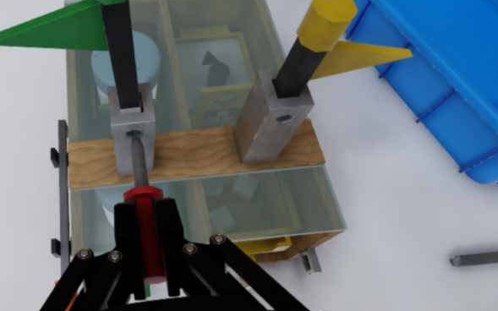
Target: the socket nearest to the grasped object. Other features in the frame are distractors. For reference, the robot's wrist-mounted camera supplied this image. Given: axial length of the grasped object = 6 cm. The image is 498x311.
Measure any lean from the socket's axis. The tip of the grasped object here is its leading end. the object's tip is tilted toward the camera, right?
no
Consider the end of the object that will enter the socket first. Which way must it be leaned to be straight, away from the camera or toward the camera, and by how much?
Toward the camera, 6.7°
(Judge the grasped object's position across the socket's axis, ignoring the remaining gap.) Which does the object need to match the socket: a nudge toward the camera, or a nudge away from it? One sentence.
It needs a nudge away from the camera.
